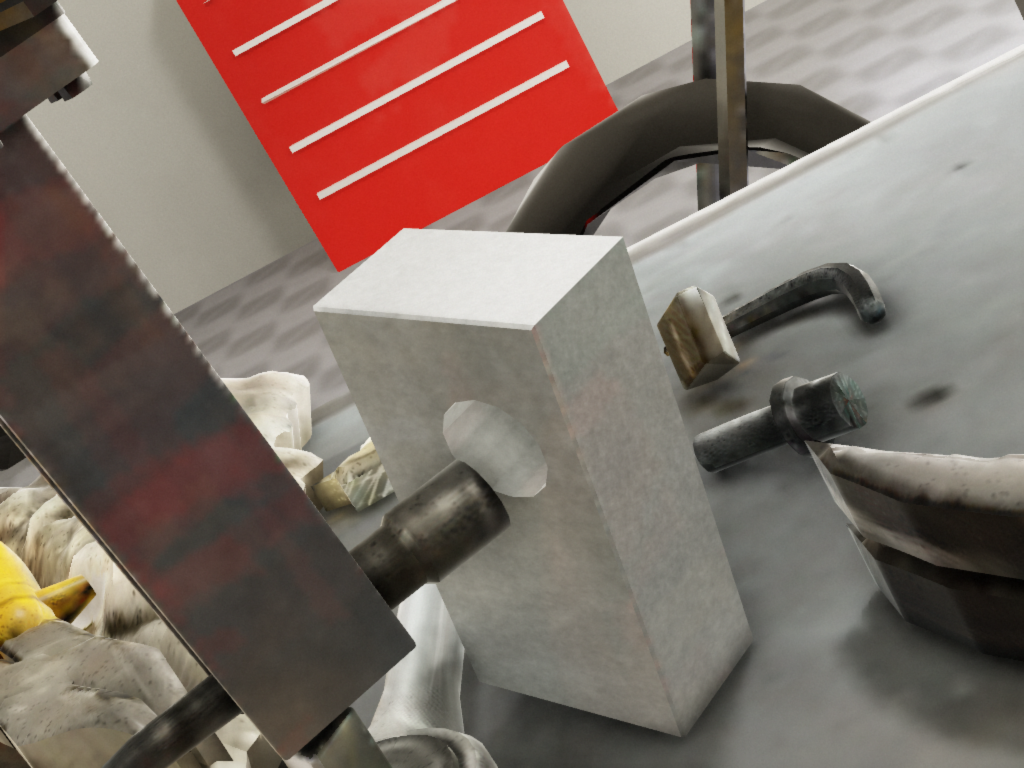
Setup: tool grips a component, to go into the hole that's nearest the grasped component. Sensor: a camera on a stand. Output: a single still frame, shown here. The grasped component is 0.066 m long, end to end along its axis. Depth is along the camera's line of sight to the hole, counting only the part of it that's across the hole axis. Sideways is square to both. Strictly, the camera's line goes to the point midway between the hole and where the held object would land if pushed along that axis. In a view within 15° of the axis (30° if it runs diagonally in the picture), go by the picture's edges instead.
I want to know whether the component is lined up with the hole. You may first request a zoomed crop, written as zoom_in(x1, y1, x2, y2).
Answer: zoom_in(330, 300, 650, 620)
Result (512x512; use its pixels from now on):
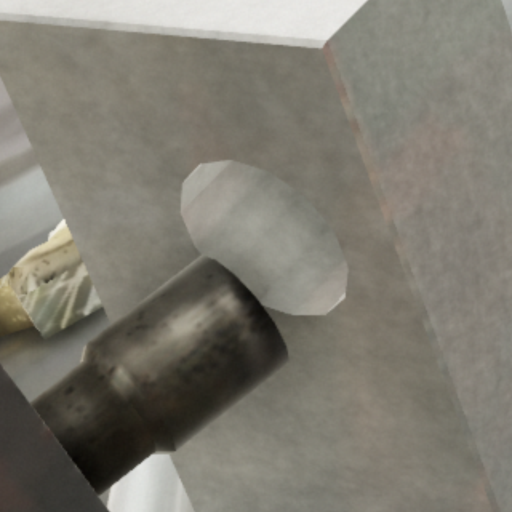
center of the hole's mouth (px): (262, 239)
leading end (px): (242, 310)
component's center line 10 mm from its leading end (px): (159, 375)
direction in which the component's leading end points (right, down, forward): [0.76, -0.57, 0.32]
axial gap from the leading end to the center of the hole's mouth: 5.1 mm
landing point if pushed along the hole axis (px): (274, 276)
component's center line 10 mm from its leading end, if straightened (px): (179, 378)

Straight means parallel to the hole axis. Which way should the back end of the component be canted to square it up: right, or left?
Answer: It should be canted right.

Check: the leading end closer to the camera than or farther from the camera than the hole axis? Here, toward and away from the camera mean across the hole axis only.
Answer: farther

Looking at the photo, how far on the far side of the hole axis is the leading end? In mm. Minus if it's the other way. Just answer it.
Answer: 3.2

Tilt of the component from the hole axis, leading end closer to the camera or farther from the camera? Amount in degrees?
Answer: 17° closer
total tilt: 19°
